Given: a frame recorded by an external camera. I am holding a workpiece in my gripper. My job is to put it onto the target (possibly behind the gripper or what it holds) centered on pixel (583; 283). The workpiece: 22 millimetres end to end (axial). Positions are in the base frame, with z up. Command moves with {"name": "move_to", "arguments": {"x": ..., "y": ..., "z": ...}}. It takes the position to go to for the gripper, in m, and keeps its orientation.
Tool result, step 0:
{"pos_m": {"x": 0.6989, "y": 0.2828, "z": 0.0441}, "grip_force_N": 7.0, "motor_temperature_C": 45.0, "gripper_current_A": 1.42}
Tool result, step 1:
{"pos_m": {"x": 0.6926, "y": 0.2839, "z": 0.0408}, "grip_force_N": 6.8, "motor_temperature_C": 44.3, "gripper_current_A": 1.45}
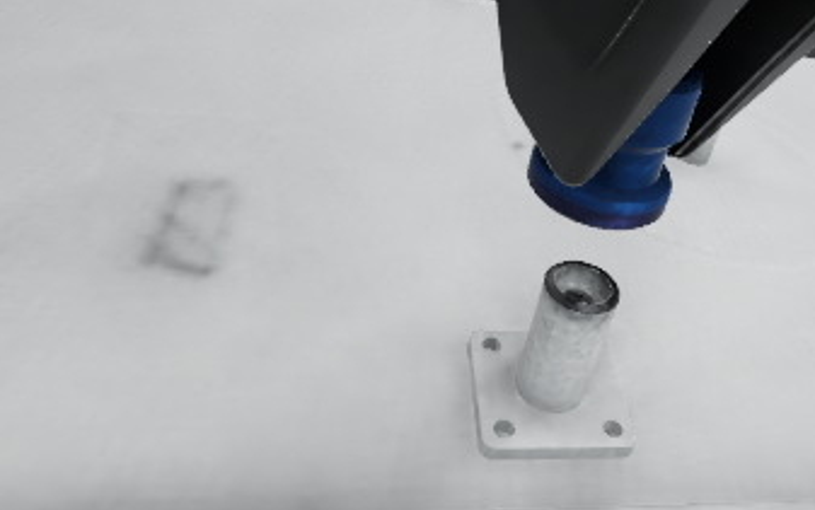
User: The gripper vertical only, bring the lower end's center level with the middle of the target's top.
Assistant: {"name": "move_to", "arguments": {"x": 0.6926, "y": 0.2839, "z": 0.0297}}
